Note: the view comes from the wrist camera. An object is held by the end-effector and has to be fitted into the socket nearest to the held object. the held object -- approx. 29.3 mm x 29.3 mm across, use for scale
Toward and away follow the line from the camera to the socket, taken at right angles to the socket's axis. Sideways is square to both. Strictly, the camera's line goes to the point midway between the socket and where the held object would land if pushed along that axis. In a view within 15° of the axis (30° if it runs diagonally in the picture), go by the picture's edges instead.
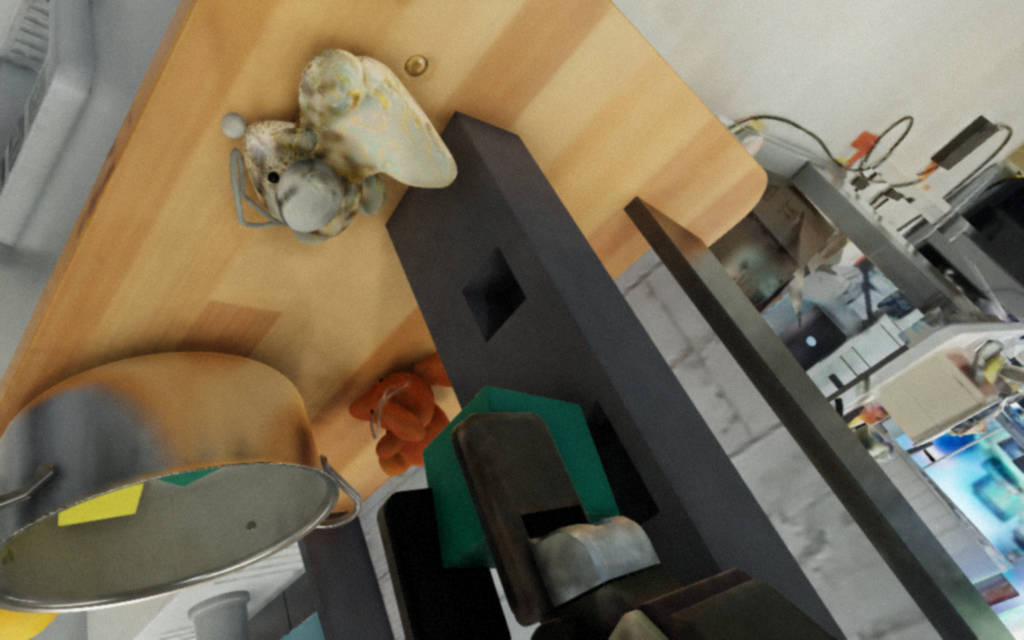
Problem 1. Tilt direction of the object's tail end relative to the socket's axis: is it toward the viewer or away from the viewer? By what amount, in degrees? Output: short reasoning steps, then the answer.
Leading end at (561, 485)
20 mm back along its center line: (496, 479)
If it were straight, that would be at (502, 497)
The difference has a component of 3.5 px away from the viewer
At about 2.92 px/mm, that's 3.5 / 2.92 = 1.2 mm
Its tail end leans asin(1.2 / 20) = 3° that way, so its leading end points toward the viewer
=> Away, 3°
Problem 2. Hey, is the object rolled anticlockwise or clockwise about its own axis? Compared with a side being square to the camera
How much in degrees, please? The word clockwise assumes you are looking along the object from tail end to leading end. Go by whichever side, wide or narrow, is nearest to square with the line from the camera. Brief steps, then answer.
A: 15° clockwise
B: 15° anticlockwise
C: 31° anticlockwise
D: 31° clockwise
Across its leading end, its midline runs from (545, 434) to (579, 543)
Square to the camera, that would run from (565, 425) to (557, 548)
So it's rolled about 31° anticlockwise
=> C
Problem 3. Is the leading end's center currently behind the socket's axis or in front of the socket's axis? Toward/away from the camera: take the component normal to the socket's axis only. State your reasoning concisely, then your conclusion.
Leading end at (561, 485), socket at (587, 482)
Gap along the axis ≈ 9.0 mm
Pushed straight in, it lands at (584, 480)
Its miss has a component of 1.8 px away from the viewer
Scale that way ≈ 2.95 px/mm
Offset = 1.8 / 2.95 = 0.6 mm
=> Behind
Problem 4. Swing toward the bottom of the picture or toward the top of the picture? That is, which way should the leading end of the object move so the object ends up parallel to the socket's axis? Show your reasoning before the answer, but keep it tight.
Leading end at (561, 485)
20 mm back along its center line: (496, 479)
If it were straight, that would be at (502, 497)
The difference has a component of 18.8 px toward the top of the picture
At about 4.59 px/mm, that's 18.8 / 4.59 = 4.1 mm
Its tail end leans asin(4.1 / 20) = 12° that way, so its leading end points toward the bottom of the picture
=> Up
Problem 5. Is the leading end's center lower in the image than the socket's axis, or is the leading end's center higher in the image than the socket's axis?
Higher
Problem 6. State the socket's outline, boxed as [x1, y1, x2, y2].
[528, 399, 660, 565]
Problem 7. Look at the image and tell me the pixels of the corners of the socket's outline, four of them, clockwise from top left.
(528, 459), (597, 399), (660, 512), (576, 565)
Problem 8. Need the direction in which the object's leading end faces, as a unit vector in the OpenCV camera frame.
[0.79, 0.23, 0.57]
